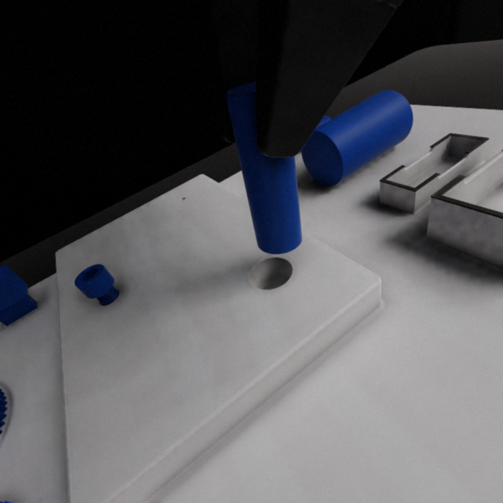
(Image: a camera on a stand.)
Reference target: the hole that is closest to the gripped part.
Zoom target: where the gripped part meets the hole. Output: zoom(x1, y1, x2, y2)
zoom(180, 110, 380, 310)
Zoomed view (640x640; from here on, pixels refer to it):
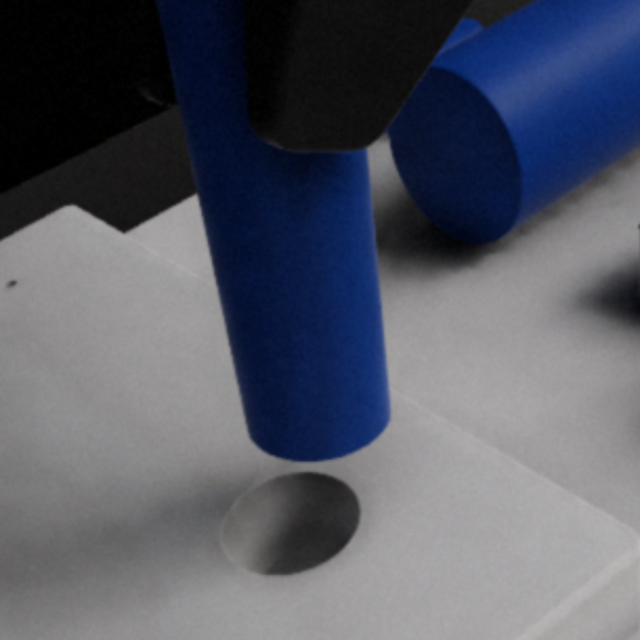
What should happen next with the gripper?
Tilt the gripped part's top 6 degrees left, pivoting on its leading end. Move the gripped part 7 mm left and 1 mm toward the camera. Then push it straight in.
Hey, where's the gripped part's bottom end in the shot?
(318, 419)
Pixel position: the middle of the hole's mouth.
(289, 520)
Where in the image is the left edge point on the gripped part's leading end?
(248, 434)
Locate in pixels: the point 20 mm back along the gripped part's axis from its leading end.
(294, 258)
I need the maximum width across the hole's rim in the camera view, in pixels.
141
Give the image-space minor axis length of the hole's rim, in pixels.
96
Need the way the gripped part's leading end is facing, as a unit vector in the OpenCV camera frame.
[0.18, 0.77, 0.61]
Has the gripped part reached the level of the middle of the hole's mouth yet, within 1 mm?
no
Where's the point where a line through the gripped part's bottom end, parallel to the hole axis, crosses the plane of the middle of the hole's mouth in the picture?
(340, 497)
